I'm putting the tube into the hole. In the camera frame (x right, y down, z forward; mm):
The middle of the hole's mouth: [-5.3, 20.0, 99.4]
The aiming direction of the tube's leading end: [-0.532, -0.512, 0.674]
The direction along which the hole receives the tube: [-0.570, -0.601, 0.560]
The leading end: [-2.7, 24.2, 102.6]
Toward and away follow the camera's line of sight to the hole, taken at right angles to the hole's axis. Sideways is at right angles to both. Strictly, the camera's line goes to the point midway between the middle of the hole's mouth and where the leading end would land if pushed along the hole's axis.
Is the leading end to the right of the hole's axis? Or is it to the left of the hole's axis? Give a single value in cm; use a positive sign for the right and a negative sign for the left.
0.02
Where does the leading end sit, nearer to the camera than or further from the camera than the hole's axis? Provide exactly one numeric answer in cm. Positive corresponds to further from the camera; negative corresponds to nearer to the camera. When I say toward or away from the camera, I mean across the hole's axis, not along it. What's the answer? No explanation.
0.55
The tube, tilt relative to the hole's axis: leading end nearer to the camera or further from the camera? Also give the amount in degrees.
further, 9°
